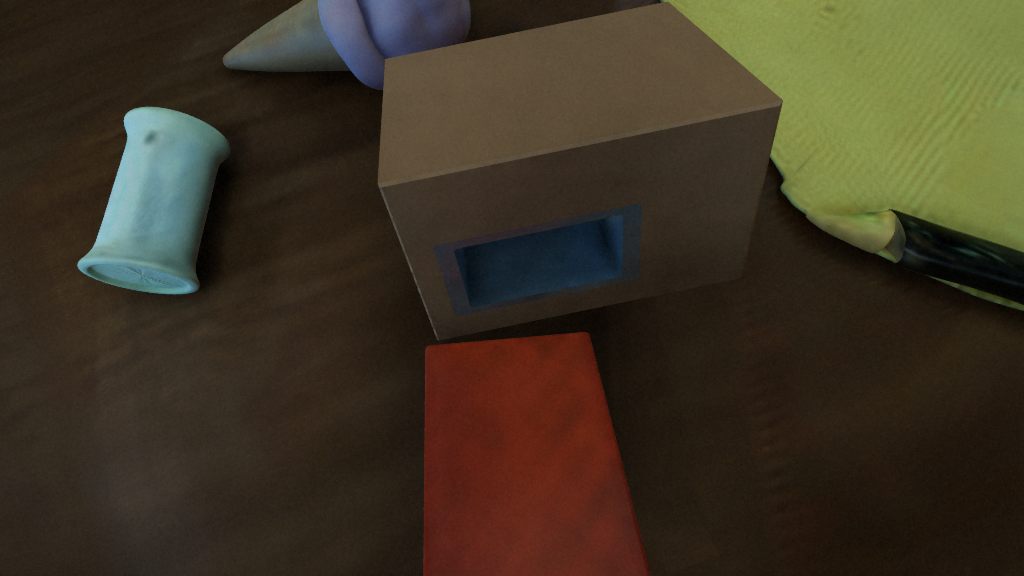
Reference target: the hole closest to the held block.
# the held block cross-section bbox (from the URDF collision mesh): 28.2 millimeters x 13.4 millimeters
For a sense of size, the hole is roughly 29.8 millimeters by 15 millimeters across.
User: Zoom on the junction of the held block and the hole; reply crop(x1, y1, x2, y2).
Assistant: crop(360, 26, 910, 576)
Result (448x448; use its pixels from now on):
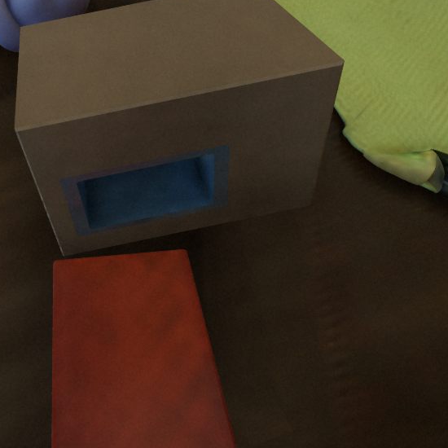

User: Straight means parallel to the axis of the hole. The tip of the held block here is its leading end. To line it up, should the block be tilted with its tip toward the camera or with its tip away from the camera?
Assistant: Tilt it 3° with its tip away from the camera.

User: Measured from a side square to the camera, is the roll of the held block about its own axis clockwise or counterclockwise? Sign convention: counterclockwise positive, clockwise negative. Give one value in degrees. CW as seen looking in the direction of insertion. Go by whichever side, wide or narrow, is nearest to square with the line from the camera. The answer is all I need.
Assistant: -3

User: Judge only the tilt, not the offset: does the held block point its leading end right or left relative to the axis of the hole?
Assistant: Right

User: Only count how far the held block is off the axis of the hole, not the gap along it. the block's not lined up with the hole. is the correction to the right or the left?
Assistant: to the right

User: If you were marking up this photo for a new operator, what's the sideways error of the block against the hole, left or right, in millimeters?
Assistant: Left, 9.9 mm

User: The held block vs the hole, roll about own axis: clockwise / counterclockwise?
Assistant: Clockwise

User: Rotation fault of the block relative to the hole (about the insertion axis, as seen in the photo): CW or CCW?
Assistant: CW

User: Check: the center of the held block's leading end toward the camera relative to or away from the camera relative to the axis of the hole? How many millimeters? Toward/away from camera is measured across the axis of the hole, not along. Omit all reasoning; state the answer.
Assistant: Away, 10.2 mm

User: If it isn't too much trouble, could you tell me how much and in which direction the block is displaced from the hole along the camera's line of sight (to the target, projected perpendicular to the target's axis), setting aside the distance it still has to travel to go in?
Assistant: 10.2 mm away from the camera
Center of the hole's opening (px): (148, 193)
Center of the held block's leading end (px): (120, 271)
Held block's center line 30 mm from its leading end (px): (137, 413)
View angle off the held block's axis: 55°

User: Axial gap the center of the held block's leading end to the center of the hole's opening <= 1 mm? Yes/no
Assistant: No
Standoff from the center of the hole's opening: 11.8 mm
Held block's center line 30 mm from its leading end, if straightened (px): (145, 409)
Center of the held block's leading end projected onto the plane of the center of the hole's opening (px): (113, 233)
